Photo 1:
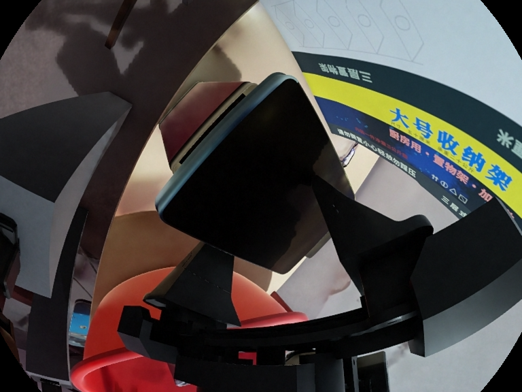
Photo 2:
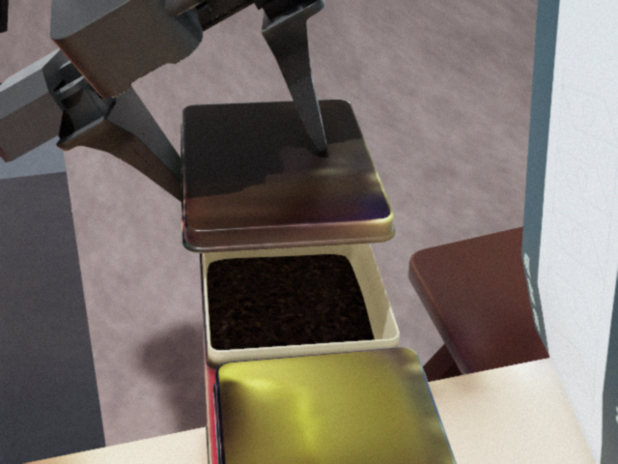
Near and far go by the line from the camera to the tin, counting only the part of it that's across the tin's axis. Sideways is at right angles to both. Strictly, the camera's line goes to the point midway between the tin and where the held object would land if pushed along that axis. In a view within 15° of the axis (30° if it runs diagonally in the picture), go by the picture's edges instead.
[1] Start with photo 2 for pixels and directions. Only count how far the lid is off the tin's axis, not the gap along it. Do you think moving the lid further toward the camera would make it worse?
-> No
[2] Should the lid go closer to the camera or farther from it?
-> Closer
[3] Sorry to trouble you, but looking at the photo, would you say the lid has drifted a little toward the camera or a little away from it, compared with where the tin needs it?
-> away
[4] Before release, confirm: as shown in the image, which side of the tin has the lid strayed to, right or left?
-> Left
